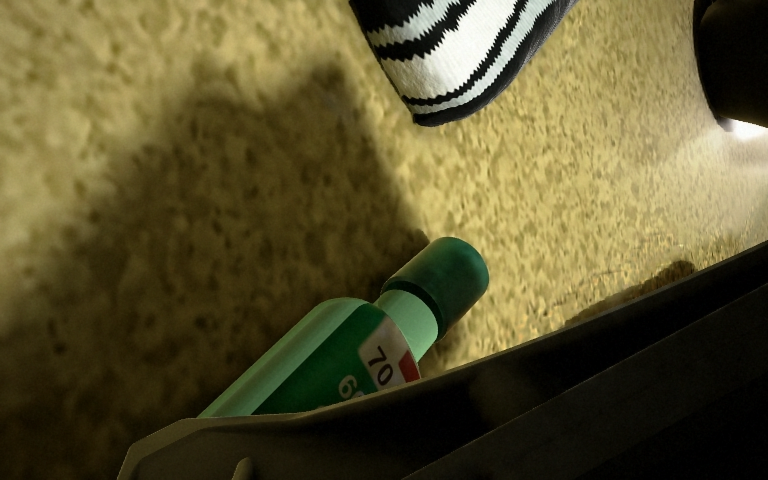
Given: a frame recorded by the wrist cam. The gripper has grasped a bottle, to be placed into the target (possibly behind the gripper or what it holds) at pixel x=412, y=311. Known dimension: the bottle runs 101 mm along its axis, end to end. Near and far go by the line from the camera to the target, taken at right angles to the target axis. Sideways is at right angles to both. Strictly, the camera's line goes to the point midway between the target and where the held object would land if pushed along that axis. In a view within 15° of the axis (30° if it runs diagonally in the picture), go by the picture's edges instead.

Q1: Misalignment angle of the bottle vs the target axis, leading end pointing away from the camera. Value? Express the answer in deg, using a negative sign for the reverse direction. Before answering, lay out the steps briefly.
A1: Leading end at (407, 319)
30 mm back along its center line: (344, 389)
If it were straight, that would be at (338, 385)
The difference has a component of 1.4 px closer to the camera
At about 2.22 px/mm, that's 1.4 / 2.22 = 0.6 mm
Its tail end leans asin(0.6 / 30) = 1° that way, so its leading end points farther from the camera
Answer: 1

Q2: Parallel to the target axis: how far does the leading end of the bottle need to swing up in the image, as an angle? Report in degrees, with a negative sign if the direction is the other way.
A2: -3

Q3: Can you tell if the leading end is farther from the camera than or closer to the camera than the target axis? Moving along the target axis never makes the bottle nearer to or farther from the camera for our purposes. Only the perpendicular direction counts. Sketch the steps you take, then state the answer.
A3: Leading end at (407, 319), target at (412, 311)
Gap along the axis ≈ 4.8 mm
Pushed straight in, it lands at (416, 309)
Its miss has a component of 4.5 px closer to the camera
Scale that way ≈ 2.34 px/mm
Offset = 4.5 / 2.34 = 1.9 mm
Answer: Closer
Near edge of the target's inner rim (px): (429, 294)
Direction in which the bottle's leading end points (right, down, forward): [0.53, -0.49, 0.69]
